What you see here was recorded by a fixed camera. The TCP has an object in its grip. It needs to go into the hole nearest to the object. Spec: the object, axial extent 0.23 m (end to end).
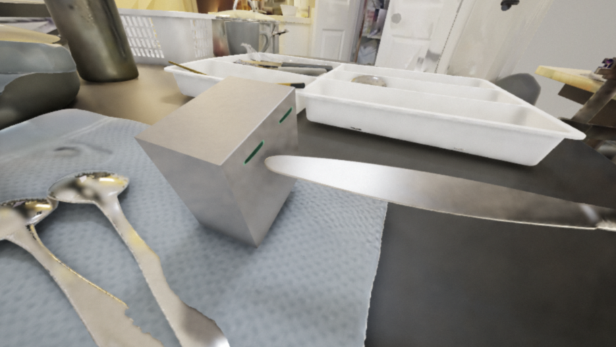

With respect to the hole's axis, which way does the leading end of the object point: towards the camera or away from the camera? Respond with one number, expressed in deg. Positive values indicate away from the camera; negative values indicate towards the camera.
-10

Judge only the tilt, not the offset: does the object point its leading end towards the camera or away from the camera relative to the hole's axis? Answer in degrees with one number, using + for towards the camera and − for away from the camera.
10

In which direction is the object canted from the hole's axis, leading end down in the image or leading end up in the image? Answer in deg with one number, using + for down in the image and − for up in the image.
7

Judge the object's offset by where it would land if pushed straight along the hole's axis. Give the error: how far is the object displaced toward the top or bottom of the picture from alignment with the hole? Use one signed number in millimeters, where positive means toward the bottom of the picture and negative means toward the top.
+2.2 mm

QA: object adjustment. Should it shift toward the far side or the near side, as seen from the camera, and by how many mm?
Near side, 5.0 mm

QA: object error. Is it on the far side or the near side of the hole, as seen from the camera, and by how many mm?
Far side, 5.0 mm

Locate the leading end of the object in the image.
(264, 161)

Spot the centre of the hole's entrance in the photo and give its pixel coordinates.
(254, 152)

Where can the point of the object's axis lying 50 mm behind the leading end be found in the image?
(392, 183)

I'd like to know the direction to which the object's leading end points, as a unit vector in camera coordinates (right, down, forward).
[-0.98, -0.17, 0.11]

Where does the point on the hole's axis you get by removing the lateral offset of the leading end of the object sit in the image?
(260, 154)

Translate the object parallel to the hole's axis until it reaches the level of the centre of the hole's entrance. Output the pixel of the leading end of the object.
(258, 159)
